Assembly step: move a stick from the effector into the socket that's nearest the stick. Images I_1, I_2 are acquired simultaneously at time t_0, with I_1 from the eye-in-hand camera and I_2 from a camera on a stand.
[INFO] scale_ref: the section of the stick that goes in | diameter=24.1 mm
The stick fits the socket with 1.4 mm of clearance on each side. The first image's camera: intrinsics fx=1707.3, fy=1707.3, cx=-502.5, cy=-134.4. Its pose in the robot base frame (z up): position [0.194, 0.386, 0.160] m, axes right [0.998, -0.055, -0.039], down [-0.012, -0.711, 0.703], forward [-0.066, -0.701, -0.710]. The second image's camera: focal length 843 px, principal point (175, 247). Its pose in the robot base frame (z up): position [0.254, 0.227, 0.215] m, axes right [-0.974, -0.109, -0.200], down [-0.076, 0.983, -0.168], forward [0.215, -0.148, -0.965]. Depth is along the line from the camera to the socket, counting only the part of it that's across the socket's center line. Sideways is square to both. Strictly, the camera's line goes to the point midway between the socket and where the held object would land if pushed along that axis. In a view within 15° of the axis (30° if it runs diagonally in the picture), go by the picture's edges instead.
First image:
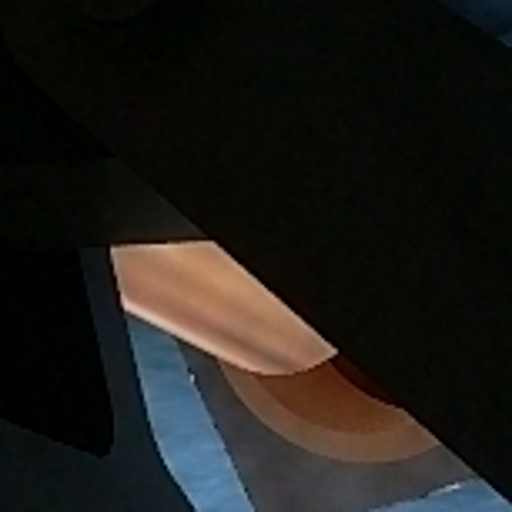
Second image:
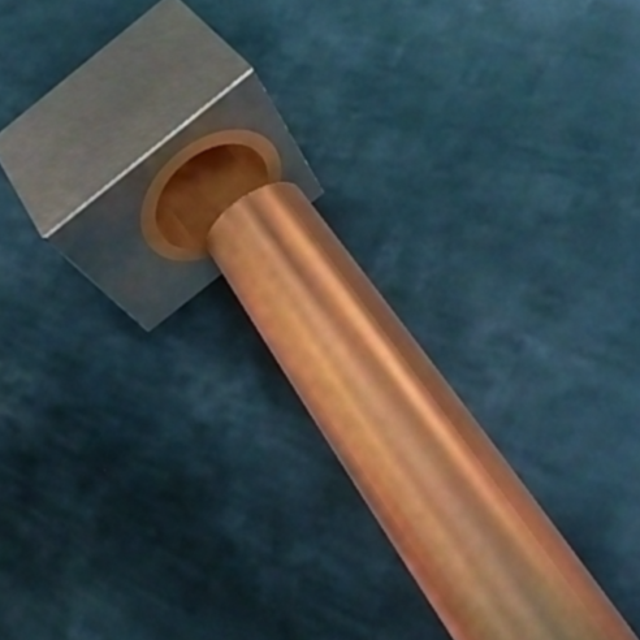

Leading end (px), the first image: (272, 281)
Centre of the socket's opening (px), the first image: (342, 322)
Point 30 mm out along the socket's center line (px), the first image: (260, 337)
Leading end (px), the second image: (252, 217)
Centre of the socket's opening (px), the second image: (212, 198)
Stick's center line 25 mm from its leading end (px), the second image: (316, 311)
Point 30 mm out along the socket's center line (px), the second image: (288, 289)
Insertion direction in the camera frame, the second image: [-0.44, -0.61, 0.66]
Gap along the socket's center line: 5.0 mm
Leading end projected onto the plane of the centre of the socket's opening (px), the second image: (240, 204)
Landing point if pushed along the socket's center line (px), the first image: (285, 280)
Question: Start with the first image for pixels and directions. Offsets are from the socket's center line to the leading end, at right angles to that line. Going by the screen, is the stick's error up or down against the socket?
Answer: The error is up on the screen.
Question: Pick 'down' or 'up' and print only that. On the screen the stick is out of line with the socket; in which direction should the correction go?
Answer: down
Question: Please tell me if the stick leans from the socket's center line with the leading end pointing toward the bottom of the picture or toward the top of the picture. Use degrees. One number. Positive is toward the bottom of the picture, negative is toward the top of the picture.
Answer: 16
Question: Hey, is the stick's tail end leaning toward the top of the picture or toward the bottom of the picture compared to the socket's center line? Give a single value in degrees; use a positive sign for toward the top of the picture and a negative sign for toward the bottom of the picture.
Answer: 16
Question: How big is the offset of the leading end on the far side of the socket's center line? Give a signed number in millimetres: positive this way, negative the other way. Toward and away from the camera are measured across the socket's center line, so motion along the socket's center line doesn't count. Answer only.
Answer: 5.4
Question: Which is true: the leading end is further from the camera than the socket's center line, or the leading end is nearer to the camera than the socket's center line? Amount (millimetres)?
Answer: 5.4 mm further
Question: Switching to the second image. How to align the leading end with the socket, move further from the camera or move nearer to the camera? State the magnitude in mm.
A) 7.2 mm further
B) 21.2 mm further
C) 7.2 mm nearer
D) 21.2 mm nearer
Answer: C
